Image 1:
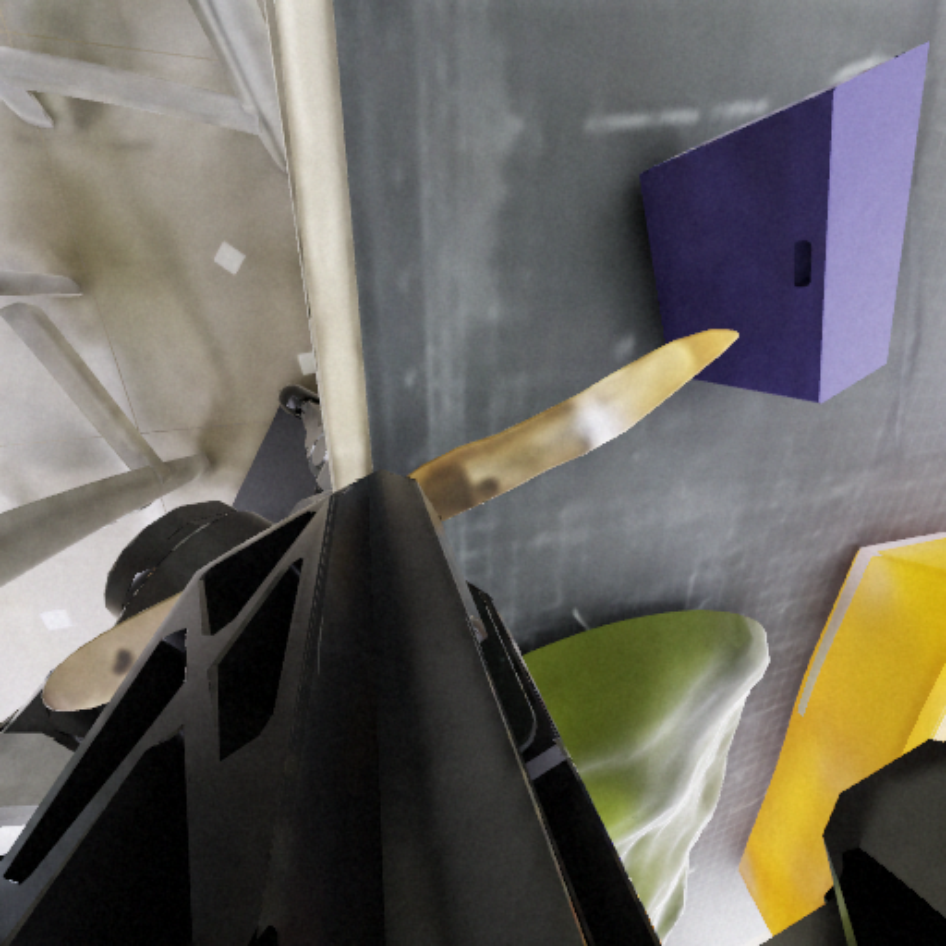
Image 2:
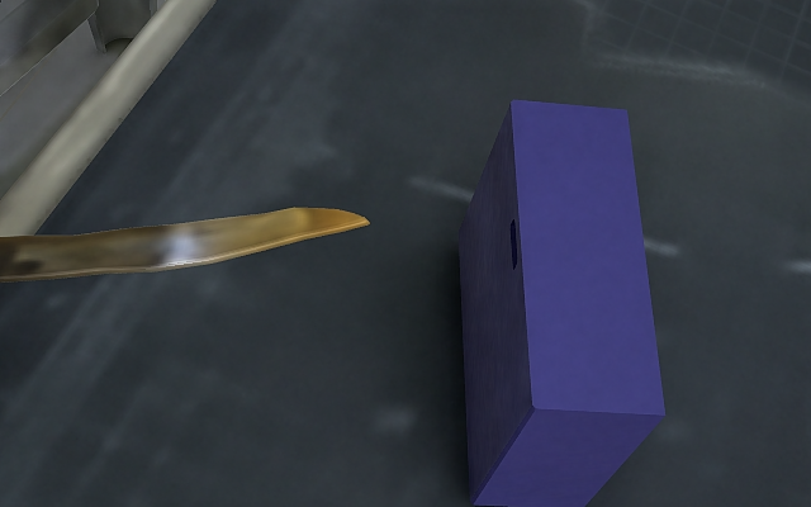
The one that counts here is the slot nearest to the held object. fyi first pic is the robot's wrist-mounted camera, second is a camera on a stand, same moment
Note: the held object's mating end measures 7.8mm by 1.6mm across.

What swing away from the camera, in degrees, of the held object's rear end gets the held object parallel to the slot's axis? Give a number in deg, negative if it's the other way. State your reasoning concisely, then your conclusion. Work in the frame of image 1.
If it were straight, the held object would be seen about 45° from end-on
It's seen about 56° from end-on
Its rear end leans 56 - 45 = 11° away from the camera, so its leading end points towards the camera
=> -11

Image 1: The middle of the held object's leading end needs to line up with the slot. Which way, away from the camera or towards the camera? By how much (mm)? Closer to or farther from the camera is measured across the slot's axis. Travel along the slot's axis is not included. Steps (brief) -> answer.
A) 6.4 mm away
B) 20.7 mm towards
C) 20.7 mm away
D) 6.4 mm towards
Image 1: leading end at (739, 331), slot at (802, 264)
Image 2: leading end at (369, 219), slot at (513, 243)
Let g be the gap along the axis, d the offset away from image 1's camera, and s the offset downward in image 1
s ≈ 5.8 mm
In image 1 it looks 12.0 mm out along the axis: 0.62 g + 0.79 d - 0.03 s = 12.0
In image 2 it looks 25.0 mm out along the axis: 0.97 g + 0.12 d - 0.2 s = 25.0
Solving: g = 27.8 mm, d = -6.4 mm
=> A

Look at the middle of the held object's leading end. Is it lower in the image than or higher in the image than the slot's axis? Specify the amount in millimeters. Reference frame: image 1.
lower, 5.8 mm

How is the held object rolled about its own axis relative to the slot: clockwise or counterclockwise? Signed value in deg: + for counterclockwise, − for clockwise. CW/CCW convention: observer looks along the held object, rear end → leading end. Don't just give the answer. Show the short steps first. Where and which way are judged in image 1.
Across its leading end, its midline runs from (737, 325) to (742, 337)
Matched to the slot, that would run from (739, 325) to (740, 337)
So it's rolled about 21° counterclockwise
=> +21

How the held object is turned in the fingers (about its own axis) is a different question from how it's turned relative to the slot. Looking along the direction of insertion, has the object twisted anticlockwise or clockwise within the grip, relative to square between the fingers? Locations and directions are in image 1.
anticlockwise

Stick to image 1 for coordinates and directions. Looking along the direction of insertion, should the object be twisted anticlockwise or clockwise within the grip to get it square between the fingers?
clockwise
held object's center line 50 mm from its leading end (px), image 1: (514, 450)
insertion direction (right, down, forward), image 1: [0.86, -0.49, 0.12]
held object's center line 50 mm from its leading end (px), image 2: (78, 239)
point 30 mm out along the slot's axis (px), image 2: (350, 231)
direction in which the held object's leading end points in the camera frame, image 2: [1.00, -0.07, 0.04]
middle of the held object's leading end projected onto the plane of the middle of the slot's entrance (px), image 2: (525, 231)
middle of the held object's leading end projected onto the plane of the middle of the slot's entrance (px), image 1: (845, 271)
